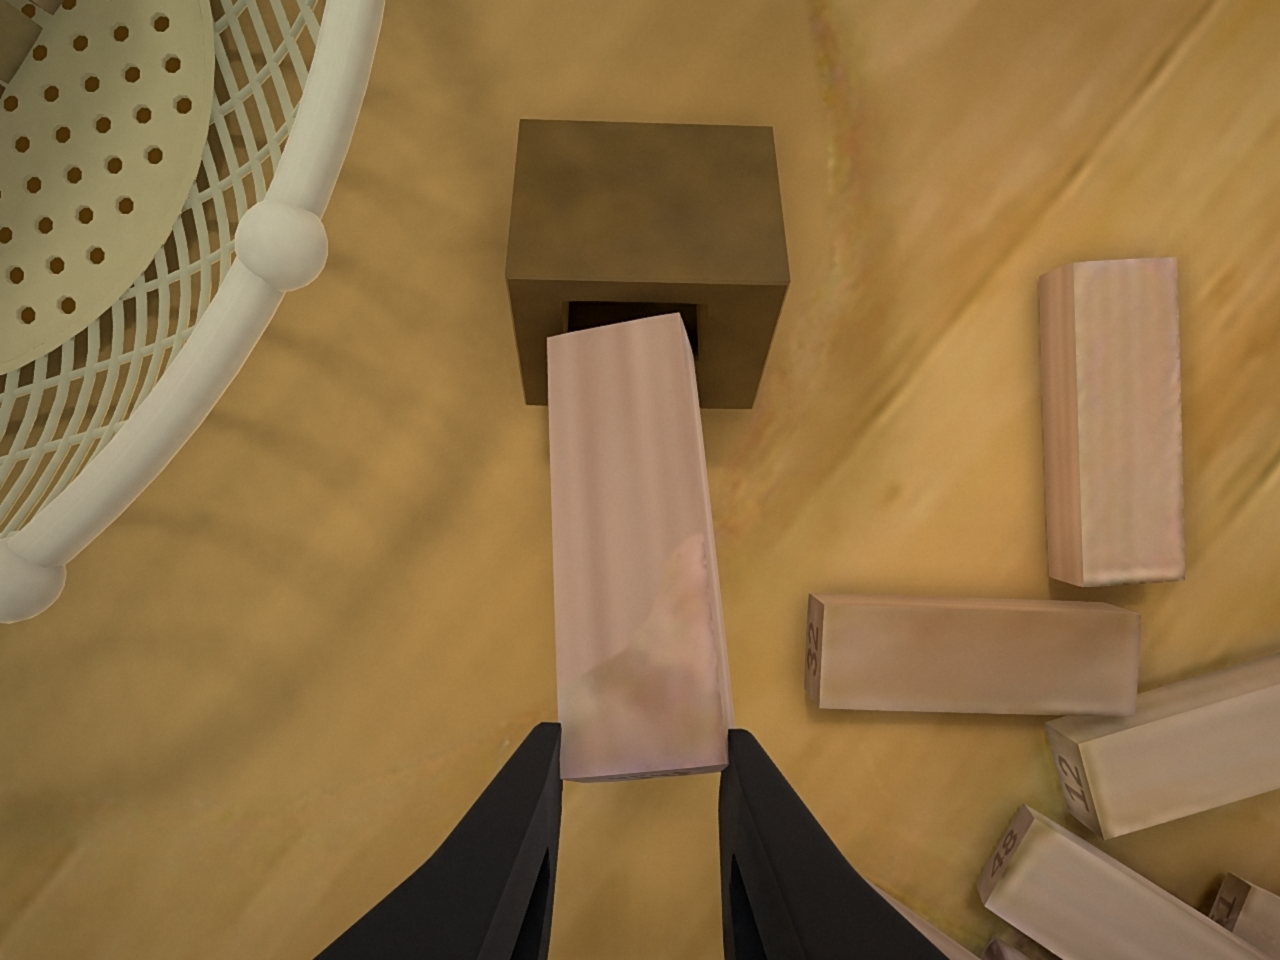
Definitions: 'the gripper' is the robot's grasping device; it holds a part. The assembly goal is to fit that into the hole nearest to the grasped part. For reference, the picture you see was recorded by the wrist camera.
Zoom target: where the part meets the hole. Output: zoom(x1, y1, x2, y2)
zoom(280, 70, 940, 730)
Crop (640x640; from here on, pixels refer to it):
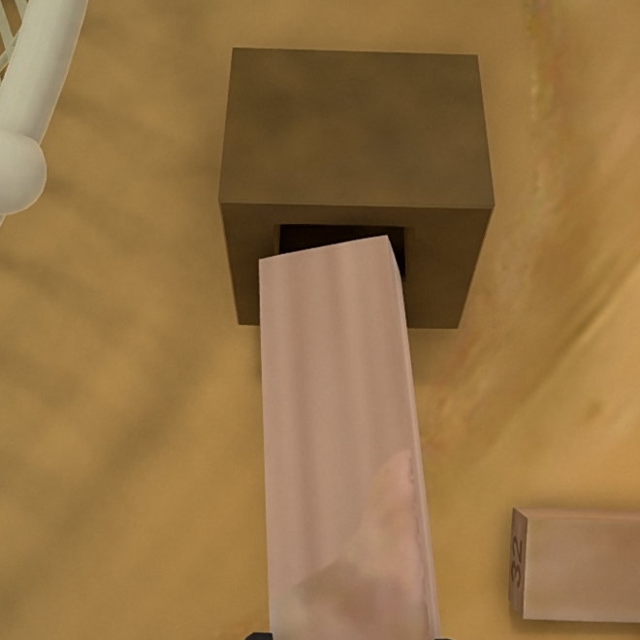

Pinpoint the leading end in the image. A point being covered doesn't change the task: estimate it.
(331, 267)

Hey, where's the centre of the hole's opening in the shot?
(343, 254)

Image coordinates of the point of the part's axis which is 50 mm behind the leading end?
(353, 564)

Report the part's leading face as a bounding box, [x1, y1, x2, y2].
[258, 233, 401, 297]

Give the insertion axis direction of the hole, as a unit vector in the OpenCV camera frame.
[0.00, -0.88, 0.47]

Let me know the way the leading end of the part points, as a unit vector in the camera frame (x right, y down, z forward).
[-0.07, -0.92, 0.40]

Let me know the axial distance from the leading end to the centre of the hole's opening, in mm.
2.7 mm

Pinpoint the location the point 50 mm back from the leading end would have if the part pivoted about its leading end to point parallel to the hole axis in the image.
(329, 558)

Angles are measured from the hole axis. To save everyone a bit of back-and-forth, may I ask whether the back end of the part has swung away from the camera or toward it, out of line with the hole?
Away

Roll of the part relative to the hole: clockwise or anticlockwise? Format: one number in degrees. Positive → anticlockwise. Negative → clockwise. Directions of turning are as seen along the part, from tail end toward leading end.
15

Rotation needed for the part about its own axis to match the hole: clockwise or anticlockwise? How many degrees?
clockwise, 15°

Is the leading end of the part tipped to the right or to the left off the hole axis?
left

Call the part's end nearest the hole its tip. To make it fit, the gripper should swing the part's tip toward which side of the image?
Right

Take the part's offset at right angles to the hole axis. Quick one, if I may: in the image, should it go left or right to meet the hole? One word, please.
right

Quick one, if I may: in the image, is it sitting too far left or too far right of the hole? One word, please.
left

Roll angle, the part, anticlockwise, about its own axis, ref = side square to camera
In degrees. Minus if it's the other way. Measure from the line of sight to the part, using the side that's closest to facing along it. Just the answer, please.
12
